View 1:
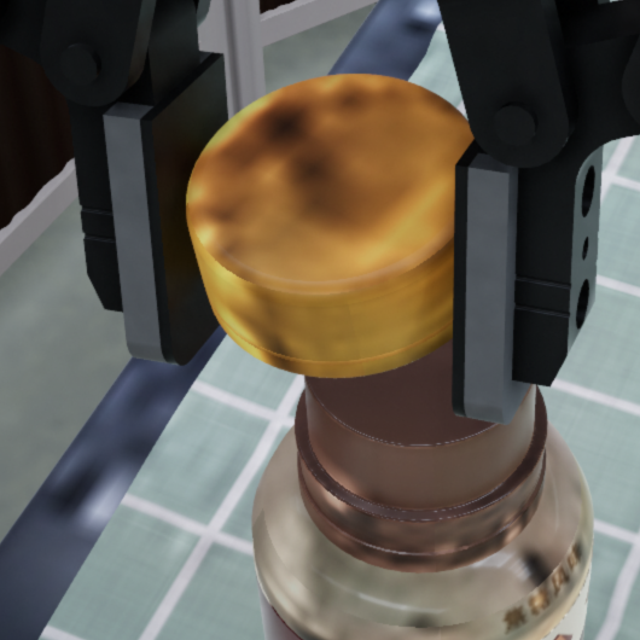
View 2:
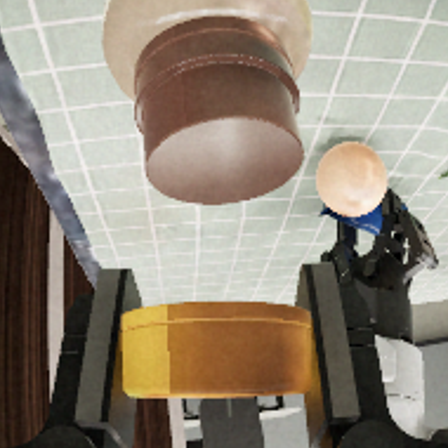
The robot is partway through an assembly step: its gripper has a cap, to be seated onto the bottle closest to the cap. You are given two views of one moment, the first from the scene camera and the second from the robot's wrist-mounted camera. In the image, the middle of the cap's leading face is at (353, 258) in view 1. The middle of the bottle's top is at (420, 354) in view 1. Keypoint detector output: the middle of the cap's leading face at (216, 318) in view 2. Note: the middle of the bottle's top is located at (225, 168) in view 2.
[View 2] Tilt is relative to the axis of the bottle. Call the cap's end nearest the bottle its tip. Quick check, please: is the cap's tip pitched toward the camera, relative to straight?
Yes
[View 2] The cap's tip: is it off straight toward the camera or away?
Toward, by 6°.
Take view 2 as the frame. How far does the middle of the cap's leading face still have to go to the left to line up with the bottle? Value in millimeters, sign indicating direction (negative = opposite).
-5.9
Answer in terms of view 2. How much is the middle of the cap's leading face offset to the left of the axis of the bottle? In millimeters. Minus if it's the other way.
5.9
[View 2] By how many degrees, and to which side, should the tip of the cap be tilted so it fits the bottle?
6° to the left
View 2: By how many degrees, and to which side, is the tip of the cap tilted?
6° to the right
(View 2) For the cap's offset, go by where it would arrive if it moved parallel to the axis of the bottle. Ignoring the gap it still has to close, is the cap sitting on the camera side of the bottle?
No
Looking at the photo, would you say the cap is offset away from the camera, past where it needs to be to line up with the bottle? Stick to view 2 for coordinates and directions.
Yes
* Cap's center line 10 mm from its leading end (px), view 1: (341, 209)
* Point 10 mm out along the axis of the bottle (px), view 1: (420, 307)
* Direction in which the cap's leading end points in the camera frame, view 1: [0.11, 0.65, 0.75]
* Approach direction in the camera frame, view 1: [-0.01, 0.71, 0.70]
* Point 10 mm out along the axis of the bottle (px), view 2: (231, 208)
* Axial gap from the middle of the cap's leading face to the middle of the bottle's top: 29.5 mm
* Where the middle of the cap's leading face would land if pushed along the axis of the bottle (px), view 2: (202, 196)
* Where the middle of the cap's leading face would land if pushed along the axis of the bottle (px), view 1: (358, 401)
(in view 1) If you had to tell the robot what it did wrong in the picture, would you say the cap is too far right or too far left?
I'd say it's too far left.
